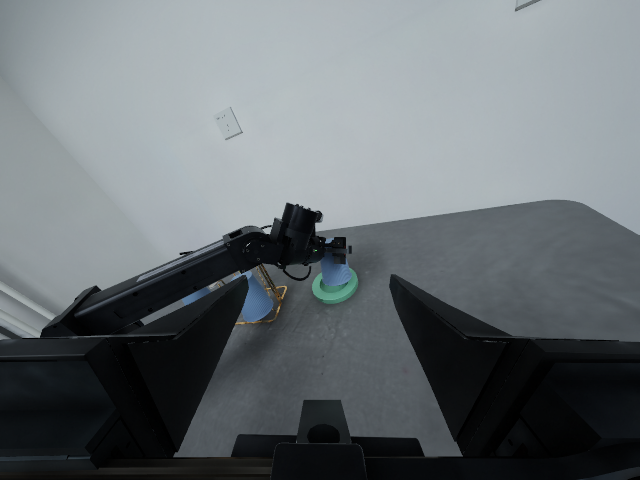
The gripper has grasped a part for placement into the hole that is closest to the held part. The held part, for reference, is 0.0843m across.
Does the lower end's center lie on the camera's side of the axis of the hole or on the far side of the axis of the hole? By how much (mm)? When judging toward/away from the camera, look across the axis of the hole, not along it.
Hard to tell from this view: somewhere between 17 mm to the camera's side and 1 mm to the far side. A closer look or another angle would help.
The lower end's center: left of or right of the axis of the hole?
right
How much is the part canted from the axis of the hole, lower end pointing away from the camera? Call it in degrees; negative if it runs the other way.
-9
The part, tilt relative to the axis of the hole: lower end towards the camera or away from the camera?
towards
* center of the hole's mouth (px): [333, 281]
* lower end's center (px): [336, 277]
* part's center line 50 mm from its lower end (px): [333, 261]
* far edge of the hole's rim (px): [330, 272]
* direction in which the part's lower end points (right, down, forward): [0.22, 0.92, 0.33]
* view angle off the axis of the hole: 49 degrees
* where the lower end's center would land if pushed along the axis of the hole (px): [338, 281]
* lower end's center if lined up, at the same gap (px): [332, 277]
